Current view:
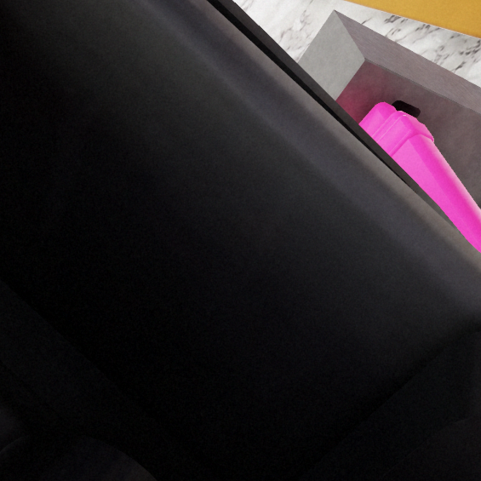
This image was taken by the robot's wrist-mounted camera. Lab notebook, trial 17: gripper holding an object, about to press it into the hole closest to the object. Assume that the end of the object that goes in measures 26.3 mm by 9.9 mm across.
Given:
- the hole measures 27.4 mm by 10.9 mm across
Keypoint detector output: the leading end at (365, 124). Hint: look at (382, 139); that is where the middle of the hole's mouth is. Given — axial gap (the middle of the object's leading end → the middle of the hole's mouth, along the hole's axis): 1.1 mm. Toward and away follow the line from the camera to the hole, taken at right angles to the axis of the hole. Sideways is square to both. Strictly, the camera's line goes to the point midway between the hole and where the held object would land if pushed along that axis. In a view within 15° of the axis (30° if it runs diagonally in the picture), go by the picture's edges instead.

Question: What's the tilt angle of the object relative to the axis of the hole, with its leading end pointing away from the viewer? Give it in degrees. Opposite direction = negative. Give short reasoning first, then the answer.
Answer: If it were straight, the object would be seen about 44° from end-on
It's seen about 47° from end-on
Its tail end leans 47 - 44 = 3° away from the viewer, so its leading end points toward the viewer
Answer: -3
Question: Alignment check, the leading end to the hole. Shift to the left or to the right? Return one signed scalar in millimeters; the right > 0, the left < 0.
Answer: 2.1
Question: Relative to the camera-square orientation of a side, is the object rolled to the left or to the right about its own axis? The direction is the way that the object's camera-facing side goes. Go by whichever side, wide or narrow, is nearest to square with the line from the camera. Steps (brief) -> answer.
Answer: Across its leading end, its midline runs from (346, 146) to (386, 100)
Square to the camera, that would run from (338, 140) to (393, 107)
So it's rolled about 25° to the left
Answer: Left
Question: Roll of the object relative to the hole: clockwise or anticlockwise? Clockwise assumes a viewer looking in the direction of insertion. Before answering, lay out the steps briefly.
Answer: Across its leading end, its midline runs from (346, 146) to (386, 100)
Matched to the hole, that would run from (347, 147) to (384, 100)
So it's rolled about 5° clockwise
Answer: Clockwise
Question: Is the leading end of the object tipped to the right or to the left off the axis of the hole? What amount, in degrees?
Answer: Left, 2°
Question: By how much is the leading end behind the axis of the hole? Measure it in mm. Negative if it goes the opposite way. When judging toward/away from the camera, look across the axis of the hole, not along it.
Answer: -9.8
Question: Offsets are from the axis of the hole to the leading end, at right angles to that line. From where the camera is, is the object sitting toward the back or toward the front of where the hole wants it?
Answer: front
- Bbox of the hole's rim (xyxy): [342, 98, 422, 175]
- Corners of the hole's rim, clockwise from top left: (396, 98), (422, 110), (369, 175), (342, 167)
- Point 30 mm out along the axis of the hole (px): (422, 210)
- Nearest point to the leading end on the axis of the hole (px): (383, 141)
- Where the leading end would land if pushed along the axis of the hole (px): (364, 121)
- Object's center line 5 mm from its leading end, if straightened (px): (371, 134)
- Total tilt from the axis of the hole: 4°
